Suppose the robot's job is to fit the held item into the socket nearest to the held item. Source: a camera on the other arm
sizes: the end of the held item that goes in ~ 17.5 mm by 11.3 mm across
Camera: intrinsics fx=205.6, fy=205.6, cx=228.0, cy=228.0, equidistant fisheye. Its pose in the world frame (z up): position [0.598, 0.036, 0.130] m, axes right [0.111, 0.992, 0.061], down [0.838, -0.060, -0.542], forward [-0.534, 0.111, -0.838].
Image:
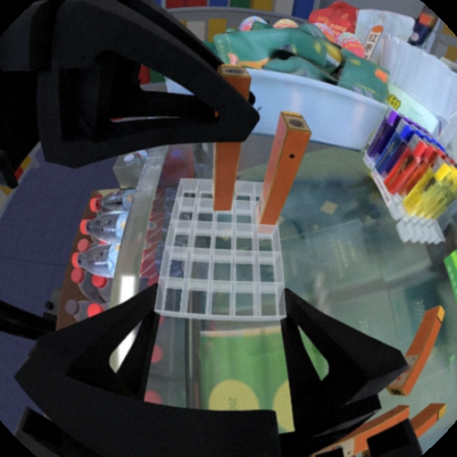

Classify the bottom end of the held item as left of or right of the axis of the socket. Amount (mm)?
3 mm left
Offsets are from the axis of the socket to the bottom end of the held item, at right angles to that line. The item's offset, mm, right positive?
-3 mm
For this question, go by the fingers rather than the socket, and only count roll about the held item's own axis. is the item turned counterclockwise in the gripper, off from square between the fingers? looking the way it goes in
yes
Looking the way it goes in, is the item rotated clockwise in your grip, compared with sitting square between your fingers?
No
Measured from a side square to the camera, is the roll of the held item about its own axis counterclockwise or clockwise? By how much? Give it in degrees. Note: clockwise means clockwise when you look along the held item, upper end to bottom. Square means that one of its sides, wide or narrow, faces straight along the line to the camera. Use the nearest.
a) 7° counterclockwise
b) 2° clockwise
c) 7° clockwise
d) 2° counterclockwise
a
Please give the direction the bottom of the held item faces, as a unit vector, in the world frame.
[-0.02, -0.02, -1.00]
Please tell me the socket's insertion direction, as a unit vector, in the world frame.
[0.00, 0.00, -1.00]
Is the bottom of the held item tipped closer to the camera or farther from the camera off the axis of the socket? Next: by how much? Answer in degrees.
1° farther
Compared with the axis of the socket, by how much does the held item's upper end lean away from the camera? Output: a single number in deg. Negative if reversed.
-1
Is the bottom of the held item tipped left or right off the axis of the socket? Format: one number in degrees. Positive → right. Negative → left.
-1
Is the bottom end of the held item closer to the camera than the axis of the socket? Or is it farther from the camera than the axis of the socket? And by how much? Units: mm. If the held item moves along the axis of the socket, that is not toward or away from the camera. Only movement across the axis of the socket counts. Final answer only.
3 mm farther
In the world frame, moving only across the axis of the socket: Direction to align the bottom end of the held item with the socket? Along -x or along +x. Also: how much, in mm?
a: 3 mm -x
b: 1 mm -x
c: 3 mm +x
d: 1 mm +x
c
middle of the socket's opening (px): [225, 210]
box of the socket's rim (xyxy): [214, 199, 235, 222]
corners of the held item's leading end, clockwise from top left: [212, 190], [228, 190], [231, 211], [213, 211]
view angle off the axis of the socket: 38°
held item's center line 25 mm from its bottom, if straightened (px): [223, 171]
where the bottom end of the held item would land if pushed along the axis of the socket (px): [221, 207]
